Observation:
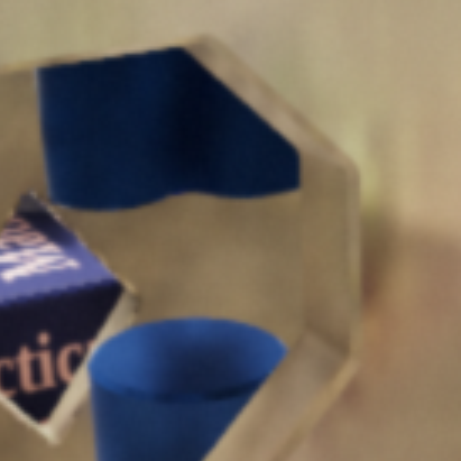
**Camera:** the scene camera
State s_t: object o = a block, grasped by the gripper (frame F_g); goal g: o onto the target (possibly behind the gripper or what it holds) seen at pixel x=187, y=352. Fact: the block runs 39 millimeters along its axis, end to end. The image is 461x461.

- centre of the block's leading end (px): (178, 166)
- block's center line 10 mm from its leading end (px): (173, 97)
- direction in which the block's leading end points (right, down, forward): [0.11, 0.94, 0.33]
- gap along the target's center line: 26 mm
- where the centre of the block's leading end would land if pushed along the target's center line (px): (187, 336)
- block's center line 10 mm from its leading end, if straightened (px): (174, 97)

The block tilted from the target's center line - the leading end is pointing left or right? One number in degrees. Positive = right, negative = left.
+1

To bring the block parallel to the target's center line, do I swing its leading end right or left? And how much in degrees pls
1 degree left

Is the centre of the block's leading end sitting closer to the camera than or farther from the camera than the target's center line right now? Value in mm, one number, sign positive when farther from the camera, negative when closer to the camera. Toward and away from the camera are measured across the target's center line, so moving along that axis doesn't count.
+6

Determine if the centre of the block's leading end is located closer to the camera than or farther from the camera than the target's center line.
farther

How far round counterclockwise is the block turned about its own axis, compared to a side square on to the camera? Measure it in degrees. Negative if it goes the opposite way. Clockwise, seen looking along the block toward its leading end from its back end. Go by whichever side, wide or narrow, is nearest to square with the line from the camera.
+3
